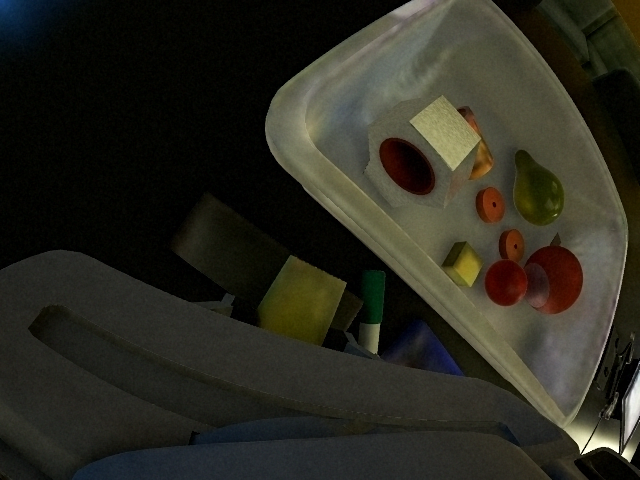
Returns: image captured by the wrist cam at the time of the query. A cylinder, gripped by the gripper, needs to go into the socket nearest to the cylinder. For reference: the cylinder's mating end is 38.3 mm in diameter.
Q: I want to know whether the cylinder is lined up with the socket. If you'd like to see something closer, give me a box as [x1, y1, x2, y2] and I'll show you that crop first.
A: [160, 50, 550, 440]
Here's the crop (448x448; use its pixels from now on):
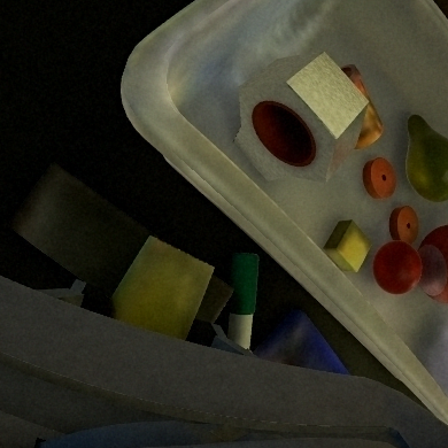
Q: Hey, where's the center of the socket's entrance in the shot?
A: (282, 135)
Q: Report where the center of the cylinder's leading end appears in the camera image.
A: (182, 251)
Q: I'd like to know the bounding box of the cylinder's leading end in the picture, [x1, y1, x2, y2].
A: [149, 235, 214, 267]
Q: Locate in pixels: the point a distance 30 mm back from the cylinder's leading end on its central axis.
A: (152, 310)
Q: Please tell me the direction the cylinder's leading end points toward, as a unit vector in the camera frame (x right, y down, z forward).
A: [0.45, -0.89, 0.08]
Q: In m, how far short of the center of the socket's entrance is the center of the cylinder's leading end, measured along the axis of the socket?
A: 0.0865 m
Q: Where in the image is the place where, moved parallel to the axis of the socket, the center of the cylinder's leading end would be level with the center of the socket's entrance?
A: (297, 139)
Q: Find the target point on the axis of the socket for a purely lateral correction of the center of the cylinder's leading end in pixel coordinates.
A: (169, 241)
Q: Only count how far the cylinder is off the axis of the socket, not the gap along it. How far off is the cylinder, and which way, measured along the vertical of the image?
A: 7.3 mm toward the bottom
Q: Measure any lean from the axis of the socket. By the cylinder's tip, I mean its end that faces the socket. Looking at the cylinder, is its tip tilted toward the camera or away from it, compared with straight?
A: toward
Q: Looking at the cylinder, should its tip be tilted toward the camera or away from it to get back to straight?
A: away
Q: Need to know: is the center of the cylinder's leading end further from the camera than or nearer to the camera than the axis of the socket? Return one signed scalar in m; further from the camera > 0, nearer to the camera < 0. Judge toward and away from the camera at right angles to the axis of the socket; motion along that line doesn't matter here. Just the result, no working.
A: -0.0071
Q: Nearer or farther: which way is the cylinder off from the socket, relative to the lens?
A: Nearer
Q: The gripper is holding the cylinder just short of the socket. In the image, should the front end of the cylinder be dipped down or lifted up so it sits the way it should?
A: down
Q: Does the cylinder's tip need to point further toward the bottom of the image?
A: Yes
